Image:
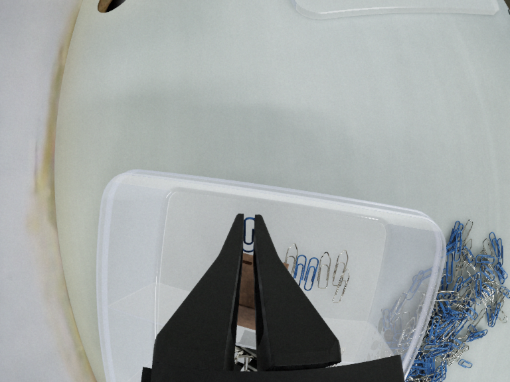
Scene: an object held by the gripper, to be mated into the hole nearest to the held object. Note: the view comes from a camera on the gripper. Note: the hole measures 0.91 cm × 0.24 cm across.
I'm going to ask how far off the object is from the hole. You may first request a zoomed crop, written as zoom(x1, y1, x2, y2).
zoom(190, 210, 290, 310)
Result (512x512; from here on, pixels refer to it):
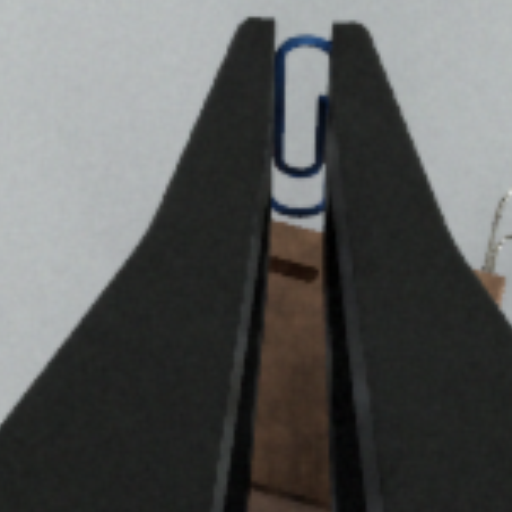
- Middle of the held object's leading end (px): (297, 216)
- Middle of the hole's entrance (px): (281, 266)
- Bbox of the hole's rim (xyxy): [245, 252, 318, 281]
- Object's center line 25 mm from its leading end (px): (302, 58)
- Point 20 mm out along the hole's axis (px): (284, 152)
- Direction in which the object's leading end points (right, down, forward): [-0.04, 0.78, 0.63]
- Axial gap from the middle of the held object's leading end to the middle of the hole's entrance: 1.39 cm
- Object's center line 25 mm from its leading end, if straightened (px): (304, 46)
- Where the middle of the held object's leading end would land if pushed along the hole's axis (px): (294, 292)

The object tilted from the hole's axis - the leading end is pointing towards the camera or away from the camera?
Away

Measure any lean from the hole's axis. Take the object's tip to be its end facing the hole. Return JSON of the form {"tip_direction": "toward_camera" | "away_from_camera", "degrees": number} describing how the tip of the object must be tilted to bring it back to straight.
{"tip_direction": "toward_camera", "degrees": 4}

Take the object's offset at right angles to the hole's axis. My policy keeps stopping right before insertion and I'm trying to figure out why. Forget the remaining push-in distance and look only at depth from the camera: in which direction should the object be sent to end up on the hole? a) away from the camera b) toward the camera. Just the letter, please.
a

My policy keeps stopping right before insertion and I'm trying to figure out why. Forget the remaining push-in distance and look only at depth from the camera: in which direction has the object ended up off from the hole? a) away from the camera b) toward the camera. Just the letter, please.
b

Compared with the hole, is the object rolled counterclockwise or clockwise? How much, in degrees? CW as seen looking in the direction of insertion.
Counterclockwise, 14 degrees
